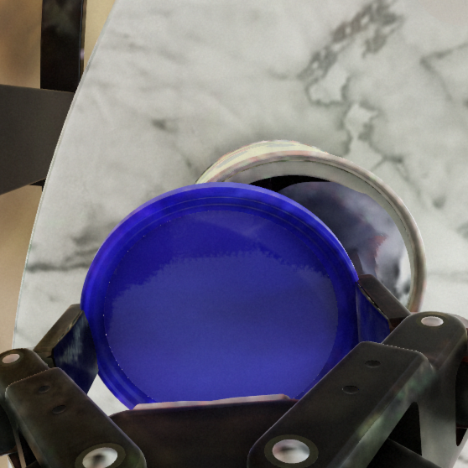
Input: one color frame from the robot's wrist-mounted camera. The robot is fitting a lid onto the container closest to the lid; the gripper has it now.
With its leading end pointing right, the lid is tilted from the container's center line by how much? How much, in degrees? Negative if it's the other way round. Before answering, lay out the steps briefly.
Leading end at (217, 316)
10 mm back along its center line: (217, 333)
If it were straight, that would be at (216, 330)
The difference has a component of 0.6 px right
At about 3.38 px/mm, that's 0.6 / 3.38 = 0.2 mm
Its back end leans asin(0.2 / 10) = 1° that way, so its leading end points left
Final answer: -1
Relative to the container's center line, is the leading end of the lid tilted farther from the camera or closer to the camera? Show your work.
If it were straight, the lid would be seen about 23° from end-on
It's seen about 28° from end-on
Its back end leans 28 - 23 = 5° farther from the camera, so its leading end points closer to the camera
Final answer: Closer
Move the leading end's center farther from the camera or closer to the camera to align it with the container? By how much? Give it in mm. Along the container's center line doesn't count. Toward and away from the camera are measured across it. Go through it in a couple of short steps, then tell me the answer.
Leading end at (217, 316), container at (289, 282)
Gap along the axis ≈ 8.5 mm
Pushed straight on, it lands at (218, 306)
Its miss has a component of 17.0 px farther from the camera
Scale that way ≈ 2.89 px/mm
Offset = 17.0 / 2.89 = 5.9 mm
Final answer: 5.9 mm closer
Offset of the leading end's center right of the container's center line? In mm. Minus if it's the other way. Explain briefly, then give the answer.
Leading end at (217, 316), container at (289, 282)
Gap along the axis ≈ 8.5 mm
Pushed straight on, it lands at (218, 306)
Its miss has a component of 73.5 px left
Scale that way ≈ 3.1 px/mm
Offset = 73.5 / 3.1 = 23.7 mm
Final answer: -23.7
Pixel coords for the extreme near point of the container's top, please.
(274, 150)
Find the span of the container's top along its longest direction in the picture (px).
268
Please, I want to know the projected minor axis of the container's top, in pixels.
248
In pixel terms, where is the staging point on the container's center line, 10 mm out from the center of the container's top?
(292, 293)
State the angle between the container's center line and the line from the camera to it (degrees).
20
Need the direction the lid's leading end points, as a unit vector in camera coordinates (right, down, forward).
[0.10, -0.33, 0.94]
